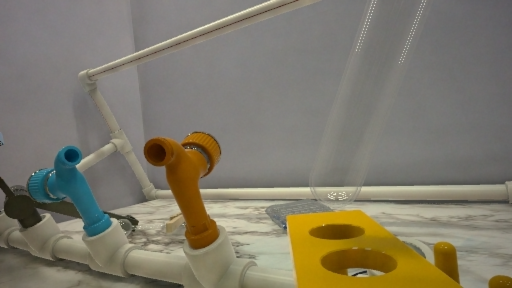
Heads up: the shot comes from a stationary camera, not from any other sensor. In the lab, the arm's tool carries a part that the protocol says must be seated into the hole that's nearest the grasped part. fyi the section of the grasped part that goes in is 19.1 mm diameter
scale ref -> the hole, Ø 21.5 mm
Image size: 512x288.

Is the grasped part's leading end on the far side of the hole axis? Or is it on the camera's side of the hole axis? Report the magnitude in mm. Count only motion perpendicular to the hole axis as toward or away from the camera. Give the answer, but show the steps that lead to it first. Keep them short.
Lower end at (326, 204), hole at (336, 231)
Gap along the axis ≈ 12.3 mm
Pushed straight in, it lands at (329, 235)
Its miss has a component of 4.3 px towards the camera
Scale that way ≈ 0.75 px/mm
Offset = 4.3 / 0.75 = 5.7 mm
Answer: Camera's side, 5.7 mm

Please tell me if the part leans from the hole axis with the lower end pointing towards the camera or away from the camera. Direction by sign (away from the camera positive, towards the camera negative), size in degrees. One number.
12

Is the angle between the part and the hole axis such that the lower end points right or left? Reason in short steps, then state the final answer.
Lower end at (326, 204)
50 mm back along its center line: (371, 78)
If it were straight, that would be at (314, 77)
The difference has a component of 54.9 px right
At about 2.81 px/mm, that's 54.9 / 2.81 = 19.5 mm
Its rear end leans asin(19.5 / 50) = 23° that way, so its lower end points left
Answer: Left
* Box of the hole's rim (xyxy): [309, 223, 365, 239]
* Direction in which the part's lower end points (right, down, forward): [-0.26, 0.93, 0.26]
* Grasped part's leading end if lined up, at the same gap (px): (333, 201)
